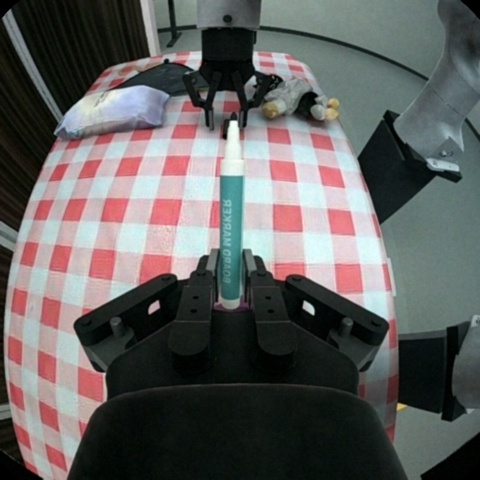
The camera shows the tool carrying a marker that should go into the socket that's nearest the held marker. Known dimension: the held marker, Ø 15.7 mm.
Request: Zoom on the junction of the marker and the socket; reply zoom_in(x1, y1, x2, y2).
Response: zoom_in(190, 210, 310, 330)
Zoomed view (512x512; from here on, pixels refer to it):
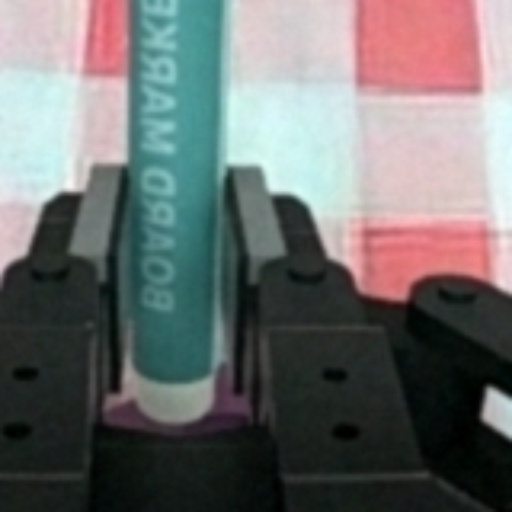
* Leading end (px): (174, 403)
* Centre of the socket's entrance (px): (229, 433)
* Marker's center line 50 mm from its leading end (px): (177, 148)
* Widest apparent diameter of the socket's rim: 99 px
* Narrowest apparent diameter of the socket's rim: 42 px
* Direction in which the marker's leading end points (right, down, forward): [-0.03, 0.94, 0.35]
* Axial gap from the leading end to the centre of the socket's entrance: 7.1 mm
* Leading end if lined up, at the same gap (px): (230, 398)
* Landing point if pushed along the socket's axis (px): (174, 438)
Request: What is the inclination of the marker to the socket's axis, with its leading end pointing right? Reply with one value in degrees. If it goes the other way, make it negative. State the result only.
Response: 0
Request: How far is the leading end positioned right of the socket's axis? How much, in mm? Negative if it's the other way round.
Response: -10.1
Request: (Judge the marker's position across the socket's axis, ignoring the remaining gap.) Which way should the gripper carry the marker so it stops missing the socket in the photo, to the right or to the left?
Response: It should carry it to the right.
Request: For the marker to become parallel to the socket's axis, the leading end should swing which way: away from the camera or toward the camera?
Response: Toward
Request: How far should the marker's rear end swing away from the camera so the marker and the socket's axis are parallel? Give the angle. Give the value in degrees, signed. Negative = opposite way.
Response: 13
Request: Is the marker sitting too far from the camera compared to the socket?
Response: No
